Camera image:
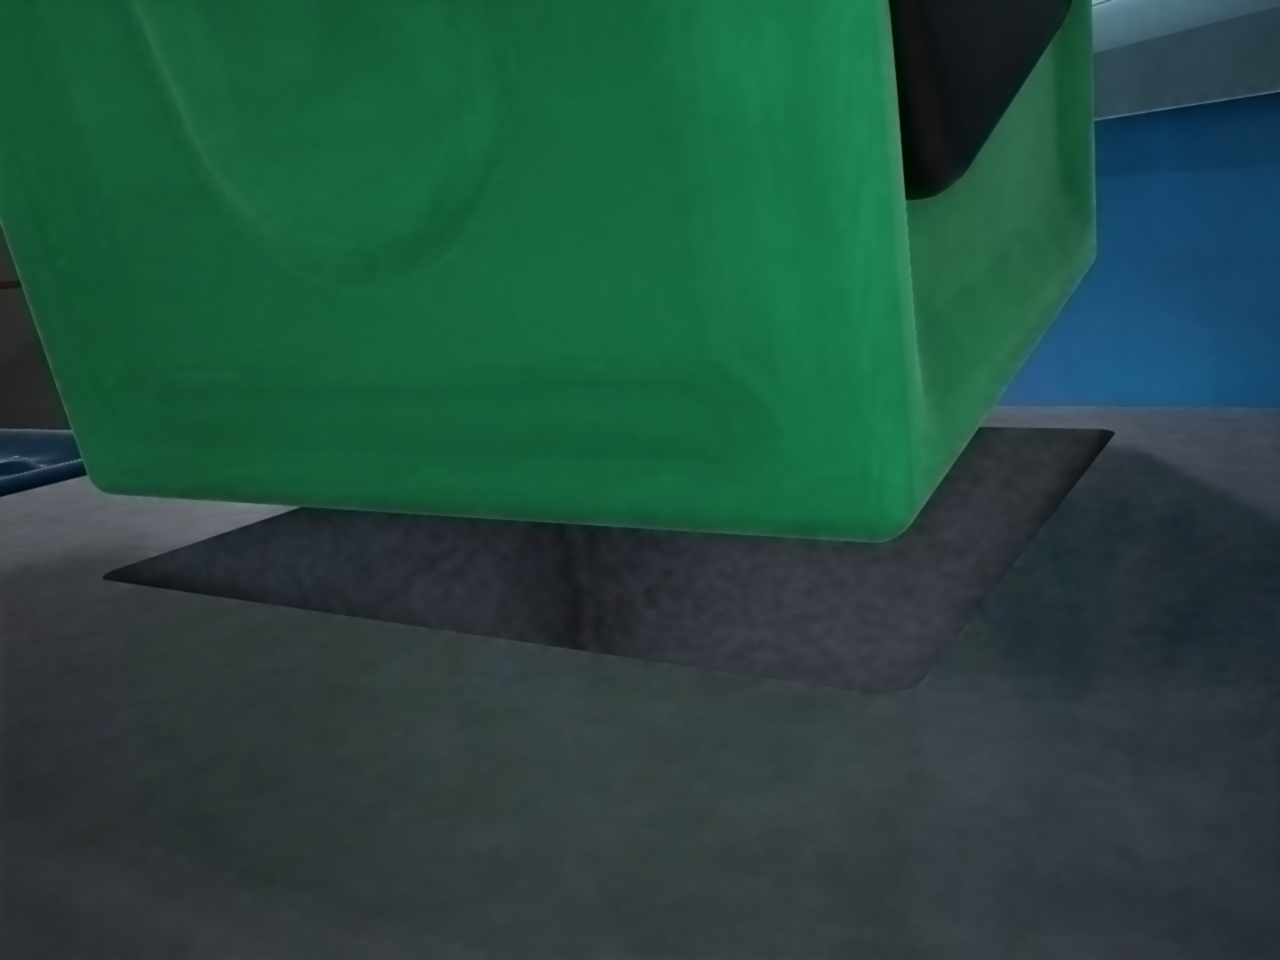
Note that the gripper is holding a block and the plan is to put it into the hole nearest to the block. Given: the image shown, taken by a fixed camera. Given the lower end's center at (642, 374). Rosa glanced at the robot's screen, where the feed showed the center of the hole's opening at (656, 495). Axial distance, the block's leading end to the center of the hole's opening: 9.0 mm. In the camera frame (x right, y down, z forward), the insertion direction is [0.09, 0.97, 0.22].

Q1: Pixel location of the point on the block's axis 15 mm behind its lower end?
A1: (607, 161)
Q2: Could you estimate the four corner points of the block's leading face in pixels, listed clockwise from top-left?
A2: (84, 502), (539, 301), (1101, 269), (907, 560)
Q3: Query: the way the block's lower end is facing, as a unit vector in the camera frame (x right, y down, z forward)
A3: [0.16, 0.93, 0.34]
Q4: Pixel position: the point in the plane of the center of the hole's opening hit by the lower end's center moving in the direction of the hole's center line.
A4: (652, 494)
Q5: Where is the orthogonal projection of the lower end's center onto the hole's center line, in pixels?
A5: (646, 375)
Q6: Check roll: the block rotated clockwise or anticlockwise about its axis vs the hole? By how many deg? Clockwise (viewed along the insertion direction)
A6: 1.2° anticlockwise
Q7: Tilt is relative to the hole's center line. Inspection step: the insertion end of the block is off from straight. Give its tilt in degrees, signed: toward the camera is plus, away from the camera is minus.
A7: -6.8°
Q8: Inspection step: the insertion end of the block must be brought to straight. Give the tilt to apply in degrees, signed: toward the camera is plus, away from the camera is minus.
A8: 6.8°
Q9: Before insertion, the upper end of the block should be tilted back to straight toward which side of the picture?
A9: Right
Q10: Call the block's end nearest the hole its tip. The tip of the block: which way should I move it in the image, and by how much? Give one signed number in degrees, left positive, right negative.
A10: 4.3°
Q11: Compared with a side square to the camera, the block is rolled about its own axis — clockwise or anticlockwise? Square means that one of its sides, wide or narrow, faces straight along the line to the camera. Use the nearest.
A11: Clockwise
